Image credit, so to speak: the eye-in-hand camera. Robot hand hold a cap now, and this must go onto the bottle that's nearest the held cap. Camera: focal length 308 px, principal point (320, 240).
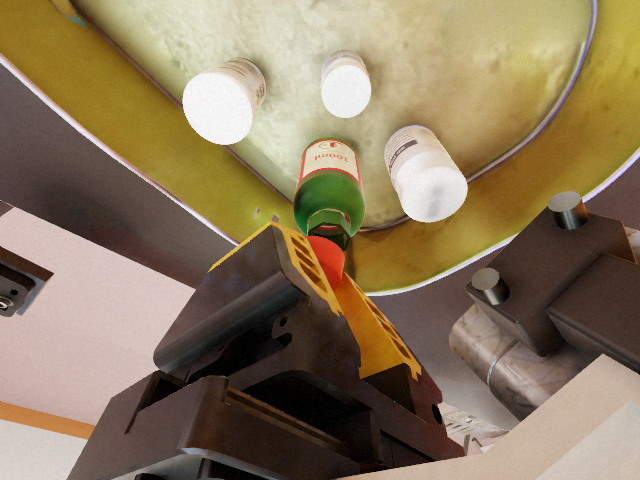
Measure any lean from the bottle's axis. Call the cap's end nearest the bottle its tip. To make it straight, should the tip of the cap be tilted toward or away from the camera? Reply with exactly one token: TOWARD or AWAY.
AWAY
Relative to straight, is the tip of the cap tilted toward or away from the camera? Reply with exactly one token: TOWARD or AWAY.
TOWARD
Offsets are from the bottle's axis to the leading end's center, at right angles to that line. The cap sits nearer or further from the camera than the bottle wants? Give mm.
Further, 5.6 mm.
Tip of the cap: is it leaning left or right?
Right.
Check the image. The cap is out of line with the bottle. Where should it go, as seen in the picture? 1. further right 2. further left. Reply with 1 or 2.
1
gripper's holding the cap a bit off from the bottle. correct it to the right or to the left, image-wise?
to the right
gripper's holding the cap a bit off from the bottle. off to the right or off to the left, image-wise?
to the left
